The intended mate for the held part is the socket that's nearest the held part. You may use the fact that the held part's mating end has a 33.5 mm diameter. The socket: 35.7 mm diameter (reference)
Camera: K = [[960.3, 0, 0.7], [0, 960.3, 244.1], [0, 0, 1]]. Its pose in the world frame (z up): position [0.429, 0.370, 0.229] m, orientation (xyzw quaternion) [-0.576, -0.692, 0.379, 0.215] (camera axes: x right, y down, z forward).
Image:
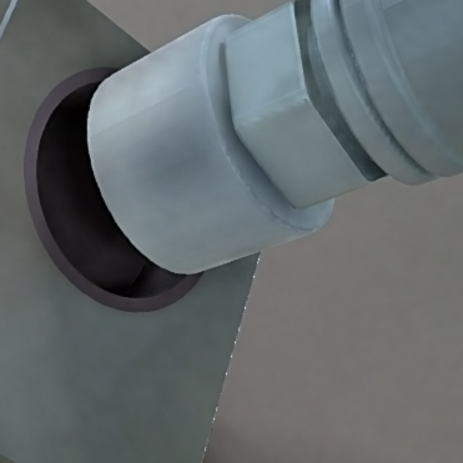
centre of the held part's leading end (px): (158, 172)
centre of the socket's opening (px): (128, 187)
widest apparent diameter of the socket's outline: 222 px
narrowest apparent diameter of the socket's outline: 166 px
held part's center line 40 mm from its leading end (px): (403, 63)
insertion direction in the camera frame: [-0.53, 0.17, 0.83]
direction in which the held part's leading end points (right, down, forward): [-0.68, 0.30, 0.67]
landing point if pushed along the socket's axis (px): (132, 181)
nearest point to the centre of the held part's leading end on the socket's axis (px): (153, 179)
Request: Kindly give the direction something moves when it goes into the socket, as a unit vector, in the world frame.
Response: [-0.37, -0.73, -0.57]
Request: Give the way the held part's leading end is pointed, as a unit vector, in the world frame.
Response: [-0.14, -0.82, -0.55]
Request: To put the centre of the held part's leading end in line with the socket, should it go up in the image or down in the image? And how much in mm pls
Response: down, 0.8 mm
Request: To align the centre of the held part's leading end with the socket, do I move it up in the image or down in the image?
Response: down
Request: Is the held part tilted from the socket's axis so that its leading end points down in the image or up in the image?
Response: down
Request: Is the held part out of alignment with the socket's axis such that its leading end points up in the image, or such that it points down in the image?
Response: down
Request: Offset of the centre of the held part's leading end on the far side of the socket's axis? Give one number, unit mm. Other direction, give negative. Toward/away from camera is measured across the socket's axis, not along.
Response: 1.4
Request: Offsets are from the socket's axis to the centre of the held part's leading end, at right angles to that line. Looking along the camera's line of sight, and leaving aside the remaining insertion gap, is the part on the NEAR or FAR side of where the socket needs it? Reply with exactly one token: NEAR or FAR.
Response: FAR
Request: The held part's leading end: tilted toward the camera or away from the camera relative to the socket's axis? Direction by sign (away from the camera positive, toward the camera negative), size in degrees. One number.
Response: -14
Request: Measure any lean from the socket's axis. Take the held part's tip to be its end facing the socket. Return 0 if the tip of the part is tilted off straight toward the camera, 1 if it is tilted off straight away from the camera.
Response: 0
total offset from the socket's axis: 1.6 mm
